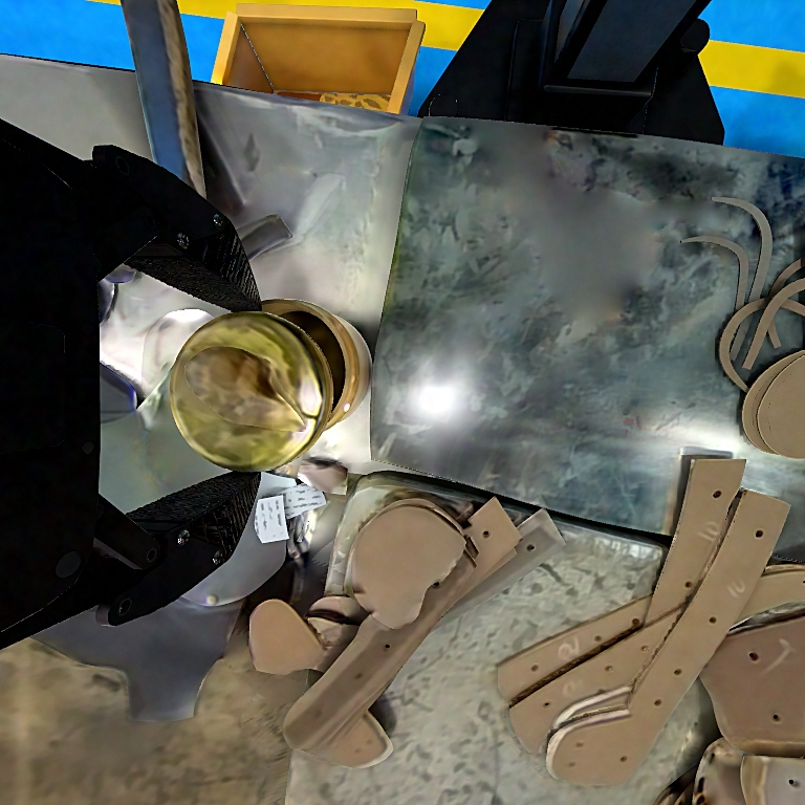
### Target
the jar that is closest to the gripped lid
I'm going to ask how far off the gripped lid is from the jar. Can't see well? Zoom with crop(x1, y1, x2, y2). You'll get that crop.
crop(140, 210, 460, 530)
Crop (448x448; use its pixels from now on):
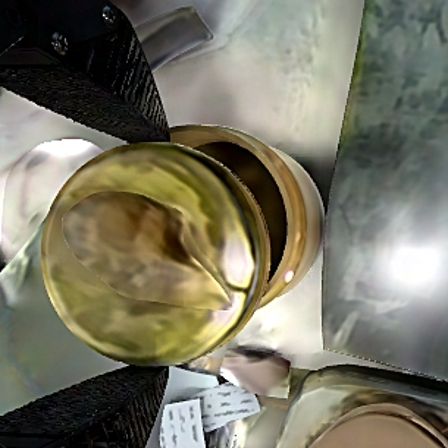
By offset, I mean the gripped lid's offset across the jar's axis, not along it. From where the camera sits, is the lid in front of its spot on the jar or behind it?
behind
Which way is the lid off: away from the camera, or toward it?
away
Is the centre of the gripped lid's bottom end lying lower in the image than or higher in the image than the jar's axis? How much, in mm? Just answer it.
lower, 10.0 mm
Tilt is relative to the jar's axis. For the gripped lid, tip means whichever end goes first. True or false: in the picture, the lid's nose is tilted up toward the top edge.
False
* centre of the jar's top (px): [194, 225]
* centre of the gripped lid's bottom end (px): [163, 255]
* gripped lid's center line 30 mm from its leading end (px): [118, 253]
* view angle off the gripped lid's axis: 26.2°
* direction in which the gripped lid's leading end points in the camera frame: [0.05, -0.01, 1.00]
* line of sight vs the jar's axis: 22.7°
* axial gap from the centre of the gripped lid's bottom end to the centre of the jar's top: 8.5 mm
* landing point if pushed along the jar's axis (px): [172, 253]
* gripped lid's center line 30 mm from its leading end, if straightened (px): [118, 263]
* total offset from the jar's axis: 14.8 mm
